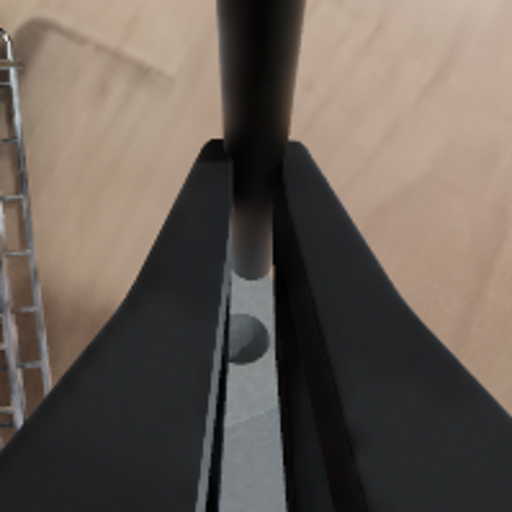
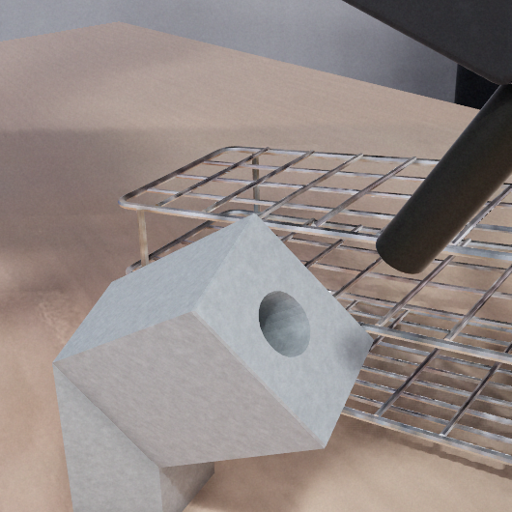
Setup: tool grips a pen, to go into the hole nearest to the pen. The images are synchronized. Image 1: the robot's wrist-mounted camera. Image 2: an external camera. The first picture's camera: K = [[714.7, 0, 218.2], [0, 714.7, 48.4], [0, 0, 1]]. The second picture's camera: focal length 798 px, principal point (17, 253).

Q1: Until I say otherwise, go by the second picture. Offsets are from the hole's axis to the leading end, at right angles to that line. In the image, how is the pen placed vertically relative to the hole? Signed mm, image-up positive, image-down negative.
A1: +5 mm
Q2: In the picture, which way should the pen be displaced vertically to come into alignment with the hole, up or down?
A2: Down
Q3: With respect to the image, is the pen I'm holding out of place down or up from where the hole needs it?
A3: up
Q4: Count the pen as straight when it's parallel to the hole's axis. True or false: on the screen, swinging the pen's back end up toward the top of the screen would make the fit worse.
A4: True
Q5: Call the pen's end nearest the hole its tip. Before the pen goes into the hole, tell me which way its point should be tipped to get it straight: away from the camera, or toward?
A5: Toward
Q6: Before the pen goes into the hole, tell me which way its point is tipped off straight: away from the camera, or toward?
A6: Away
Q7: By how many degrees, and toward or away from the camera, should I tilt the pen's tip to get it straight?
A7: 4 degrees, toward the camera.
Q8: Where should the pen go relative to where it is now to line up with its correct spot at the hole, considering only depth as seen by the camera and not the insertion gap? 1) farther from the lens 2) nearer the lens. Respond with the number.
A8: 1
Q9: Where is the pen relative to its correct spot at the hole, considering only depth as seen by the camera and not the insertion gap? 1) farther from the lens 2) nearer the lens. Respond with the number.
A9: 2
